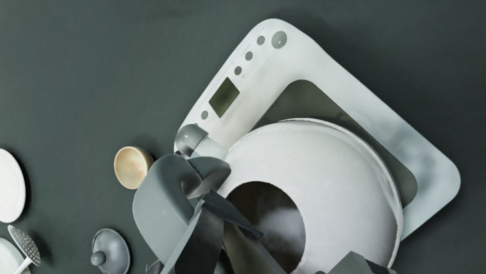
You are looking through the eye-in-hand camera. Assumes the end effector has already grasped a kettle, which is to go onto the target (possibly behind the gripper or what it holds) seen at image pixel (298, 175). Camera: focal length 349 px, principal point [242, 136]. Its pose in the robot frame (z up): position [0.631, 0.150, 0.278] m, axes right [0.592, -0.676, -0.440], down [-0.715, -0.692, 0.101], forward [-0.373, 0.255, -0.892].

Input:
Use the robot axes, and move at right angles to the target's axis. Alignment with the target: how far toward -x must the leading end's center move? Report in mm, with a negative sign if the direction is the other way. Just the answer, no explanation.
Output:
-9.3
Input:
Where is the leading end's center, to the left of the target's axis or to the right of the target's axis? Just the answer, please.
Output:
Right
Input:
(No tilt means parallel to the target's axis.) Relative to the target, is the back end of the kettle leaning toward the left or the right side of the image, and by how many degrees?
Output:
Toward the left side, 5 degrees
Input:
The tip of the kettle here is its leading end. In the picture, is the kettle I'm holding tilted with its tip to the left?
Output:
No
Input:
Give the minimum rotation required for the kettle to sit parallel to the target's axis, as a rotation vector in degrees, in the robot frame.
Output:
[8, -1, 0]
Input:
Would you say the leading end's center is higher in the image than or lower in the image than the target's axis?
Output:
Lower
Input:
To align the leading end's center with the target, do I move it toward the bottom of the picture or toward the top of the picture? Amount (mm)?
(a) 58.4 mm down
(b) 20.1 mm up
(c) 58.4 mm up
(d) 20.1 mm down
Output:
b
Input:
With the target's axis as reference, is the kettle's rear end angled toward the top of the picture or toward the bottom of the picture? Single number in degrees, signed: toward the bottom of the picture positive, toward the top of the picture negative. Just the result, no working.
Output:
-6
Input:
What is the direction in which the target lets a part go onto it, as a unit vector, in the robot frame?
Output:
[0.00, 0.00, -1.00]
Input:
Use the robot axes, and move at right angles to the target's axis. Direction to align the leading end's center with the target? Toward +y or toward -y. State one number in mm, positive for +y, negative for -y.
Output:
19.9
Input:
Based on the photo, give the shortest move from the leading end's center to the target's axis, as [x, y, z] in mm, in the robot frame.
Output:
[9.3, 19.9, 0.0]
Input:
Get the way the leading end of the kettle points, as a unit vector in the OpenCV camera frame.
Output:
[0.52, 0.00, 0.86]
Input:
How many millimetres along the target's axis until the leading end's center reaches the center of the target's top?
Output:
11.8 mm
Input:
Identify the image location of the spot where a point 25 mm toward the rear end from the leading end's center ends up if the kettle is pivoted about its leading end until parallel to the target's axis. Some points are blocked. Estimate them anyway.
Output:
[293, 220]
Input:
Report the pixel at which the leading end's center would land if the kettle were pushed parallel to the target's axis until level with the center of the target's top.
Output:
[309, 204]
